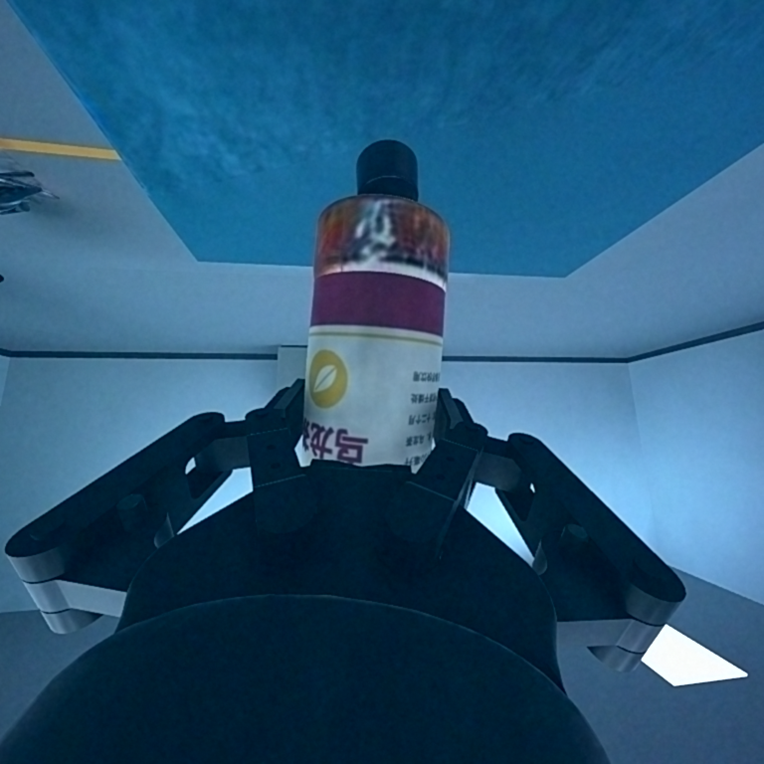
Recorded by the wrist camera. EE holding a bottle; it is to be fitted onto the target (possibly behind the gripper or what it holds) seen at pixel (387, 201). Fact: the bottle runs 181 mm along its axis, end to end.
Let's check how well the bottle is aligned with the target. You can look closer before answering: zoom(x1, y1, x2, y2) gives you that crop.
zoom(120, 100, 510, 490)
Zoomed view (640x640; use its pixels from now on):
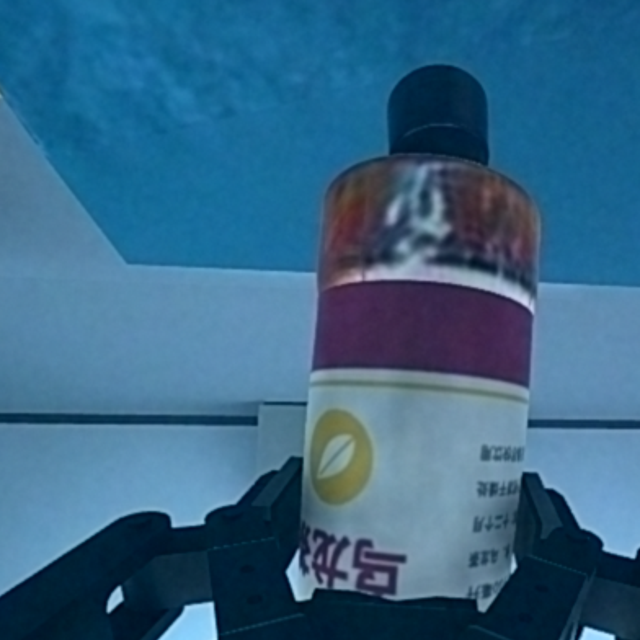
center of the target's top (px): x=438, y=166
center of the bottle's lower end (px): x=432, y=207
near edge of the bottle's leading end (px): x=426, y=147
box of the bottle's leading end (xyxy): [330, 147, 531, 246]
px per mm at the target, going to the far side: 2.6
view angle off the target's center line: 49°
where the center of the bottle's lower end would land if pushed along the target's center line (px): x=431, y=165
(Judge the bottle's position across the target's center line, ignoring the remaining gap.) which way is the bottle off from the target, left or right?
left
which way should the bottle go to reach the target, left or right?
right
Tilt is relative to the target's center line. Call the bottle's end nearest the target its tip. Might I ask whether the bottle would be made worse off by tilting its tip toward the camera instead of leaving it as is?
Yes
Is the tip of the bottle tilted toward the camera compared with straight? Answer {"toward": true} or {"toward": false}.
{"toward": true}
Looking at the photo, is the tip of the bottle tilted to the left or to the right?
To the right.
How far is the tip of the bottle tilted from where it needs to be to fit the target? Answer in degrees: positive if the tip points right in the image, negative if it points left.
+6°
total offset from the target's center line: 2 mm
